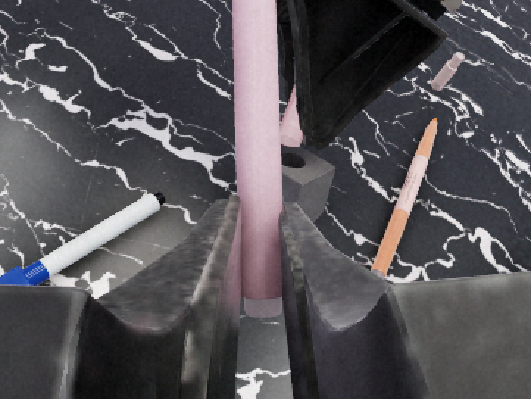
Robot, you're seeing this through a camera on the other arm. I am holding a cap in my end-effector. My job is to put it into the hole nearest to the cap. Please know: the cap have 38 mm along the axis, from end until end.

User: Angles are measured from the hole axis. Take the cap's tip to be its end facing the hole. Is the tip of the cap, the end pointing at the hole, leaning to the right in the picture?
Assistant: No
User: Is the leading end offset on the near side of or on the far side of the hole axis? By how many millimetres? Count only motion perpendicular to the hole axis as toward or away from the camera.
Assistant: Far side, 5 mm
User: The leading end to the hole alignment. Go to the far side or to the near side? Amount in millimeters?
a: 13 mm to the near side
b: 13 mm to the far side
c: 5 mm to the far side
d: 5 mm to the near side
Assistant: d
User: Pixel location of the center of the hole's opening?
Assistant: (291, 160)
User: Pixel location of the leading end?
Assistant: (288, 141)
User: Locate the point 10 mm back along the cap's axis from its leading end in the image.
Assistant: (294, 122)
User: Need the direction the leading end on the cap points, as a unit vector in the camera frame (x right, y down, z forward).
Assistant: [-0.30, 0.85, 0.43]
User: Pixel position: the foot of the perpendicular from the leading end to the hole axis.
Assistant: (294, 147)
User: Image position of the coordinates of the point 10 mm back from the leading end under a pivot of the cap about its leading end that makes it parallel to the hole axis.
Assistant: (292, 122)
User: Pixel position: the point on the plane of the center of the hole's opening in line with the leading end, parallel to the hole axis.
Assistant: (285, 153)
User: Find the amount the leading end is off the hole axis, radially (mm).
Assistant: 6 mm
